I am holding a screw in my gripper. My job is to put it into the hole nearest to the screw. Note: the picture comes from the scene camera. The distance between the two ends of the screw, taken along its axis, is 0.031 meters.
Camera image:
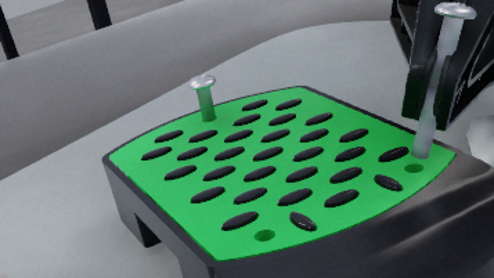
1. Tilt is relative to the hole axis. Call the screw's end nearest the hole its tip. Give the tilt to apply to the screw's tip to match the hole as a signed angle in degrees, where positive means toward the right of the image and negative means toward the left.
+13.6°

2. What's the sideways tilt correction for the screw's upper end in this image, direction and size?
Left, 13.6°

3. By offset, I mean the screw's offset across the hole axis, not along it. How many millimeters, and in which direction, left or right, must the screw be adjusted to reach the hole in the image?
1 mm, left

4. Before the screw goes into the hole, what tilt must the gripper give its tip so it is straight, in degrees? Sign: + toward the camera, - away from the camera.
-5.5°

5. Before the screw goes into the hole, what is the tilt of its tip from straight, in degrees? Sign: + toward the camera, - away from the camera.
+5.5°

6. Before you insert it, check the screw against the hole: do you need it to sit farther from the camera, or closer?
Farther

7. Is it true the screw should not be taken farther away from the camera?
No

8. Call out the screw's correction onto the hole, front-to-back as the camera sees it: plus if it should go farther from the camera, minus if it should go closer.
+1 mm
